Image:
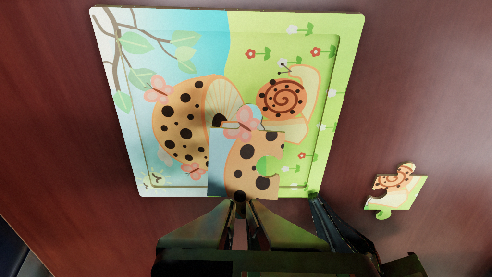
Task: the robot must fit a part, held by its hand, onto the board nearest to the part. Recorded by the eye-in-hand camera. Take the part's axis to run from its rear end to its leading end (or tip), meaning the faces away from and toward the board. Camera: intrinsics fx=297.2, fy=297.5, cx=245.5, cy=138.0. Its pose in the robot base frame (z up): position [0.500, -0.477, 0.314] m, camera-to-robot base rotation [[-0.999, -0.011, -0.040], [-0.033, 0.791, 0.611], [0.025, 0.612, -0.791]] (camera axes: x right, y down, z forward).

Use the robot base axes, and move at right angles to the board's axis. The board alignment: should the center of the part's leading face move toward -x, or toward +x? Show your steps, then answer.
Move to the right ≈ -9.4 mm, along [-1.00, -0.01, 0.00]
Move further from the camera ≈ 0.2 mm, along [-0.01, 1.00, 0.00]
x: -9.4 × -1.0 + 0.2 × -0.01 = 9.4 mm
Answer: +x
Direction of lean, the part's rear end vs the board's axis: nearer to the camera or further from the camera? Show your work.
If it were straight, the part would be seen about 43° from end-on
It's seen about 23° from end-on
Its rear end leans 43 - 23 = 20° nearer to the camera, so its leading end points further from the camera
Answer: Nearer
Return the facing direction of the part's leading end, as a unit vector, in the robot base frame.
[-0.01, 0.34, -0.94]
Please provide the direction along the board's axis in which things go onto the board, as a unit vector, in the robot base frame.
[0.00, 0.00, -1.00]
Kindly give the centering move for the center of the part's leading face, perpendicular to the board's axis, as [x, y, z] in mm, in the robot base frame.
[9.4, 0.3, 0.0]
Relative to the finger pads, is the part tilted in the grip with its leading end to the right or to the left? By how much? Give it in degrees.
Can't tell exactly from this view: probably between 42° left and 11° right. A closer look or another angle would help.
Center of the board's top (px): (229, 122)
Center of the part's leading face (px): (244, 163)
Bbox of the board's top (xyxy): [114, 26, 341, 186]
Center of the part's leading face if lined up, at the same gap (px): (228, 163)
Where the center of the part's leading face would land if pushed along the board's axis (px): (243, 122)
